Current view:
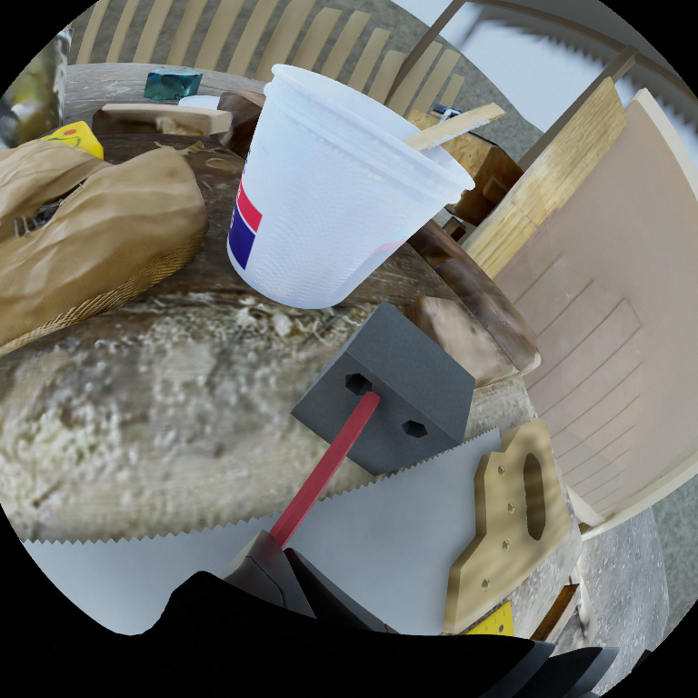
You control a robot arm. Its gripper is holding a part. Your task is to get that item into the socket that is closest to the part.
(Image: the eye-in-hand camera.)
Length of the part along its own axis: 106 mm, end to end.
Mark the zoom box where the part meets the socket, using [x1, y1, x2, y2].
[310, 340, 430, 460]
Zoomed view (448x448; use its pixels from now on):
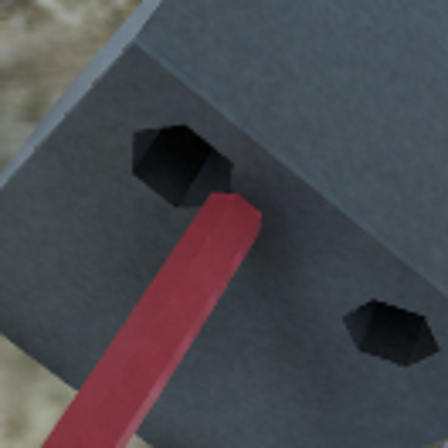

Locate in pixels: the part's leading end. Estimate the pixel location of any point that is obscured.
(235, 212)

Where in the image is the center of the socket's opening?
(180, 168)

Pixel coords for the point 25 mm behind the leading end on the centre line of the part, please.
(98, 425)

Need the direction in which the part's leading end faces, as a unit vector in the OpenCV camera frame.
[0.49, -0.62, 0.61]

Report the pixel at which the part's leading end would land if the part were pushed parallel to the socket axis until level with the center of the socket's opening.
(241, 201)

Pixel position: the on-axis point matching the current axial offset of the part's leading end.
(174, 178)

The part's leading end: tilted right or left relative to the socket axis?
Right

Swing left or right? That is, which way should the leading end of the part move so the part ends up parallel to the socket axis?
Left

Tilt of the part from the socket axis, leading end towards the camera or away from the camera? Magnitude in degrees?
Towards, 6°

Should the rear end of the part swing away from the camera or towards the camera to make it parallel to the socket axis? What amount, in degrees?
Towards, 6°
